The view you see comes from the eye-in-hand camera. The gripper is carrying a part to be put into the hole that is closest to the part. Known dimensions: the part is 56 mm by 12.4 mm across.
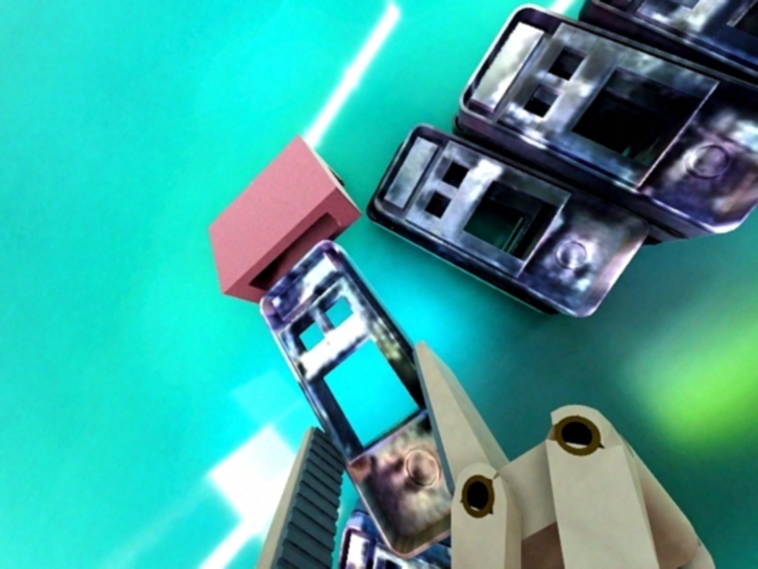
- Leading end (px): (297, 271)
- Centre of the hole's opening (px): (294, 254)
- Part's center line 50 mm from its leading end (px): (345, 347)
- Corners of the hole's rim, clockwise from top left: (246, 284), (326, 211), (342, 225), (267, 291)
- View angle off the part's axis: 59 degrees
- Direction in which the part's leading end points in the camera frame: [-0.57, -0.75, 0.32]
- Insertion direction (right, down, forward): [-0.46, -0.73, 0.51]
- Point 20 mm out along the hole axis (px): (307, 282)
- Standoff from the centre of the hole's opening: 1.9 mm
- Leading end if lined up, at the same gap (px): (295, 257)
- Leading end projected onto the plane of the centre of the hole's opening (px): (296, 269)
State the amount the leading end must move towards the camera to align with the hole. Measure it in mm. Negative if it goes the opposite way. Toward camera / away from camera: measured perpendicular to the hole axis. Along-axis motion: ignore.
11.0
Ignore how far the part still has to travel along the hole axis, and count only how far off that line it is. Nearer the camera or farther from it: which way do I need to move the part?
Nearer the camera.
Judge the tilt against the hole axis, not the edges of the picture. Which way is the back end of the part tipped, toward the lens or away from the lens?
Away from the lens
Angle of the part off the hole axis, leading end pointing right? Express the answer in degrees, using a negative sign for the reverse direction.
-8
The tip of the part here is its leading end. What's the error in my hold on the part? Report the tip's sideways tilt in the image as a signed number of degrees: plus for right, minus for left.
-8°
